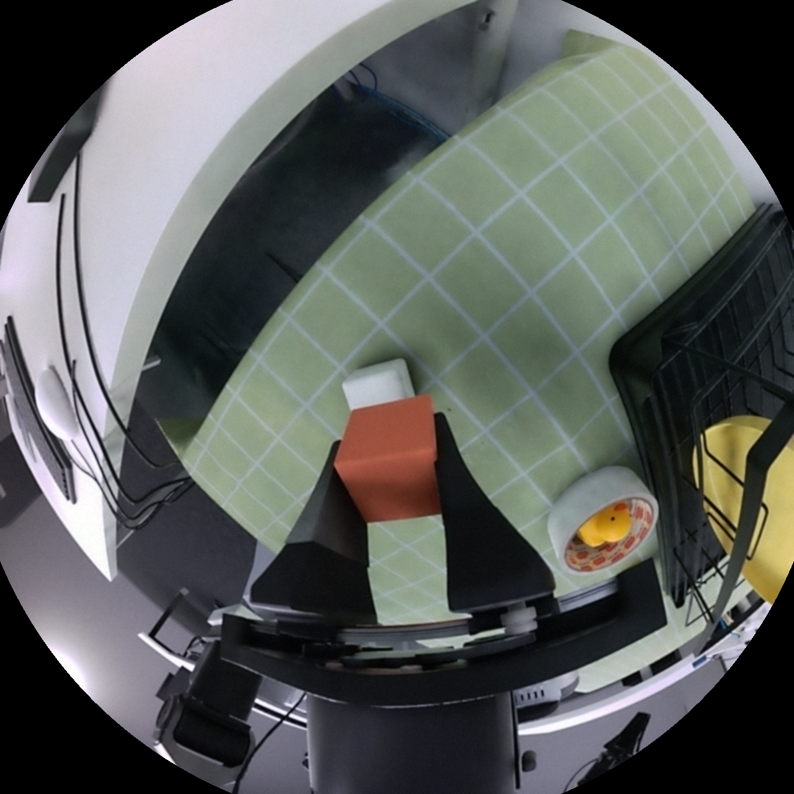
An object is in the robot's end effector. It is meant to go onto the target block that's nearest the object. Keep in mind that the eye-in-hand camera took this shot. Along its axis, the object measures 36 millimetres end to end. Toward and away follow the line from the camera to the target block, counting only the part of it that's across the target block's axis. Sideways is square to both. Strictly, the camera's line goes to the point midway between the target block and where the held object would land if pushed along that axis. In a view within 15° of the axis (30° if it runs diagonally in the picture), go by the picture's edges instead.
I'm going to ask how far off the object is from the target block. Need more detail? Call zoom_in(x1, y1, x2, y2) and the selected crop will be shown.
zoom_in(280, 310, 520, 550)
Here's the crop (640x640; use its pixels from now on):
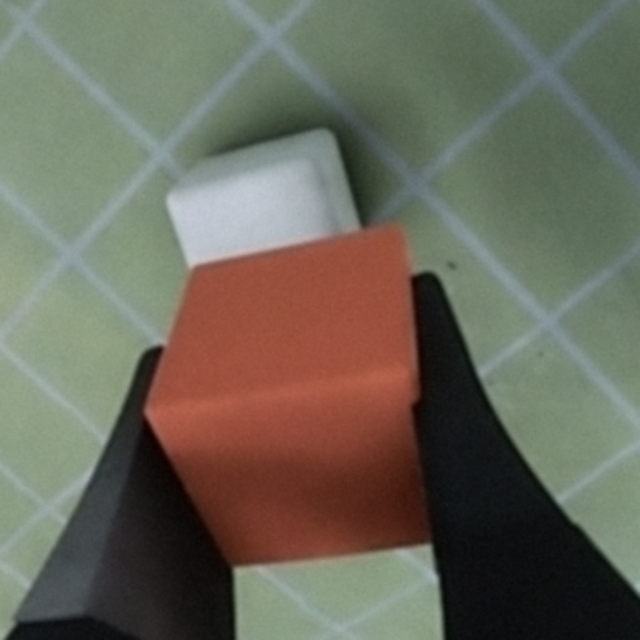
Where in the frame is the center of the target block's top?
(259, 248)
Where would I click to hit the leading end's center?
(321, 327)
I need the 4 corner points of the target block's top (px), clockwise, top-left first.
(163, 195), (314, 158), (355, 301), (210, 329)
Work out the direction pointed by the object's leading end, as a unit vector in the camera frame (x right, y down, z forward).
[0.05, -0.50, 0.86]
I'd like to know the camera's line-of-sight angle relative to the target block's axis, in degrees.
25
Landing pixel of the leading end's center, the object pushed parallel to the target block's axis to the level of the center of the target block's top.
(339, 264)
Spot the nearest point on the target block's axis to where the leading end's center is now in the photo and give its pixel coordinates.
(226, 308)
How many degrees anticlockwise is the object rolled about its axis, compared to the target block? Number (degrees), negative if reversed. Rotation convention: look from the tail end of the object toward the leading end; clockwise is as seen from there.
-2
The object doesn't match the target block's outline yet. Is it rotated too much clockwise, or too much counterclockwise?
It's rotated too much clockwise.
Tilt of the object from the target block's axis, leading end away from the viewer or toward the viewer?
Toward
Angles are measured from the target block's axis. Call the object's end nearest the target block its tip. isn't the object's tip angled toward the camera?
yes
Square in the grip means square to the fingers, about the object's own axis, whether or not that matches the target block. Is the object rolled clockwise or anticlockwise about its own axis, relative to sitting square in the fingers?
Clockwise
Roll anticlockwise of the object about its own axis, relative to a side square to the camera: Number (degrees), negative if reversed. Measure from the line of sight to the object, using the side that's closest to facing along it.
+18
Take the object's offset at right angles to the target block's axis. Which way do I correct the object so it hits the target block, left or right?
left
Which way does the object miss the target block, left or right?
right
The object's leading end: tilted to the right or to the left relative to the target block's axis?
Left
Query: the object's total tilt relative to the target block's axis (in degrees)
11
